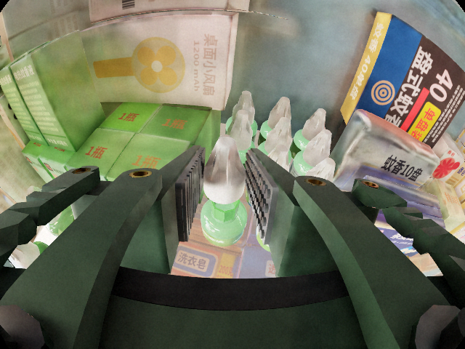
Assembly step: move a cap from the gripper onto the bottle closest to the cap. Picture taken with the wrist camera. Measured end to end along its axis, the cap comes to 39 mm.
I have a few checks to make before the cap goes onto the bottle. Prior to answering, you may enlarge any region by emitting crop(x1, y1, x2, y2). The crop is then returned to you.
crop(160, 120, 290, 250)
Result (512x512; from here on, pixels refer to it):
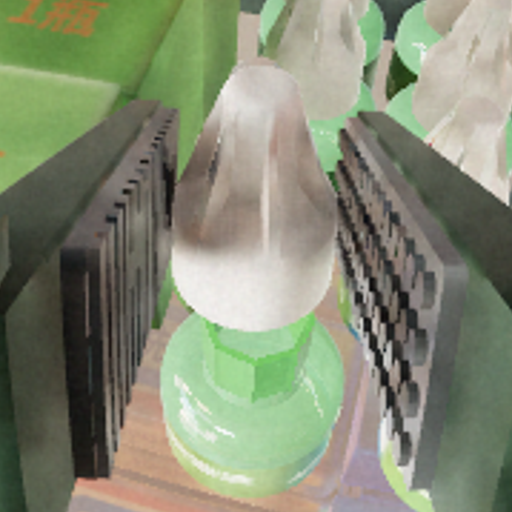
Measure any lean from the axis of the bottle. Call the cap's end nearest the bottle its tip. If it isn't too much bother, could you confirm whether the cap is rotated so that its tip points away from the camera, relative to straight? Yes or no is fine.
No
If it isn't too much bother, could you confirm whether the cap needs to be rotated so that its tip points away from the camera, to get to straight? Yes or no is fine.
Yes
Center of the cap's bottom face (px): [252, 265]
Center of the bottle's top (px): [258, 315]
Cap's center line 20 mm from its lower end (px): [257, 183]
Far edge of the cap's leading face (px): [257, 206]
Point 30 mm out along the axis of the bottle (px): [268, 217]
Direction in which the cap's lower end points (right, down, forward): [-0.07, 0.66, 0.74]
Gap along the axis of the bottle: 16 mm
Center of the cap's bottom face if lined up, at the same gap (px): [263, 266]
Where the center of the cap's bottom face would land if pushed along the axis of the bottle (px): [248, 314]
